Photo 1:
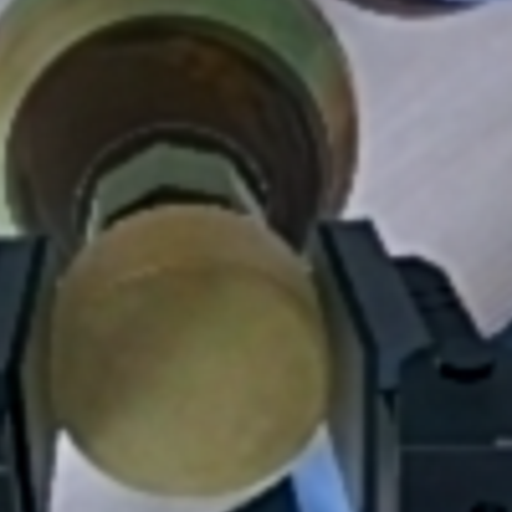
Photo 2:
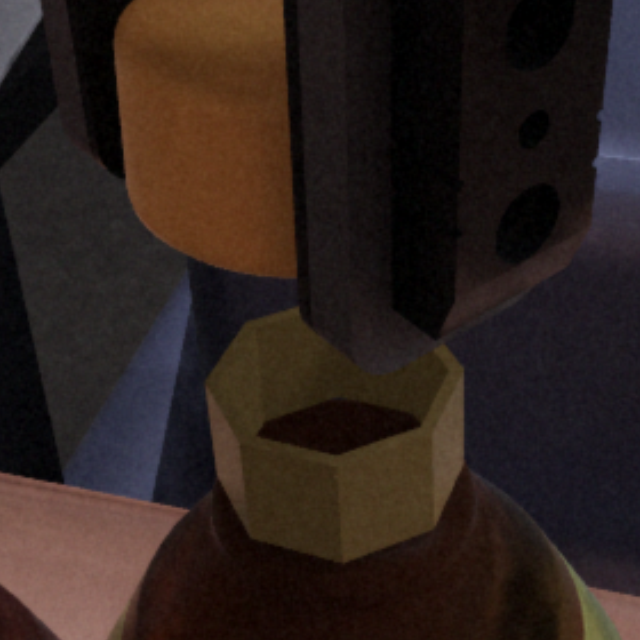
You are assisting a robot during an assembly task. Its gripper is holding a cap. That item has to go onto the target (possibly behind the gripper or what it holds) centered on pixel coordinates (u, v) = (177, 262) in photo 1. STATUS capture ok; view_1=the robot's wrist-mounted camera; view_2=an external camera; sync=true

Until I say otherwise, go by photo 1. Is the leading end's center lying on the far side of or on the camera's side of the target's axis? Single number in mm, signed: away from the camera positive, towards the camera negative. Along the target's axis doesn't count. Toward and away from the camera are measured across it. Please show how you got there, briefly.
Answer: Photo 1: leading end at (185, 321), target at (177, 262)
Photo 2: leading end at (303, 184), target at (334, 375)
Let g be the gap along the axis, d the offset away from photo 1's camera, and s the offset to the right in photo 1
s ≈ 0.3 mm
In photo 1 it looks 7.1 mm out along the axis: 0.38 g + 0.93 d = 7.1
In photo 2 it looks 17.1 mm out along the axis: 0.76 g + 0.41 d + 0.51 s = 17.1
Solving: g = 23.3 mm, d = -1.9 mm
Answer: -1.9
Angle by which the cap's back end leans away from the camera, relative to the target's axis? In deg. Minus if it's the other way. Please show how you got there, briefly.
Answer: If it were straight, the cap would be seen about 25° from end-on
It's seen about 28° from end-on
Its back end leans 28 - 25 = 3° away from the camera, so its leading end points towards the camera
Answer: 3
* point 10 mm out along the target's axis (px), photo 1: (179, 291)
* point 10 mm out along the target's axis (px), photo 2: (329, 295)
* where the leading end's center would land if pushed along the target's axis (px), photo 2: (317, 382)
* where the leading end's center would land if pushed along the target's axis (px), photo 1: (178, 248)
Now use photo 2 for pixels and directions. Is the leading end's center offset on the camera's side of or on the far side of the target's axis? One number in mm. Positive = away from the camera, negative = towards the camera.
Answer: -0.9
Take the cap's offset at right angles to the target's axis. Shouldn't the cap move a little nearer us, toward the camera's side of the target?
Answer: No
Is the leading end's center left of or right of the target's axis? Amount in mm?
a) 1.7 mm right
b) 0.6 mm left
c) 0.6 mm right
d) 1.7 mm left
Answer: d
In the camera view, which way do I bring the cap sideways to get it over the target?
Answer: To the right
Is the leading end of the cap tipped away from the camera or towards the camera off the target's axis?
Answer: towards
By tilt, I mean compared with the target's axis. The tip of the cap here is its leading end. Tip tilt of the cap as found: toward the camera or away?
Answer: As found, the tip is tilted 2° toward the camera.
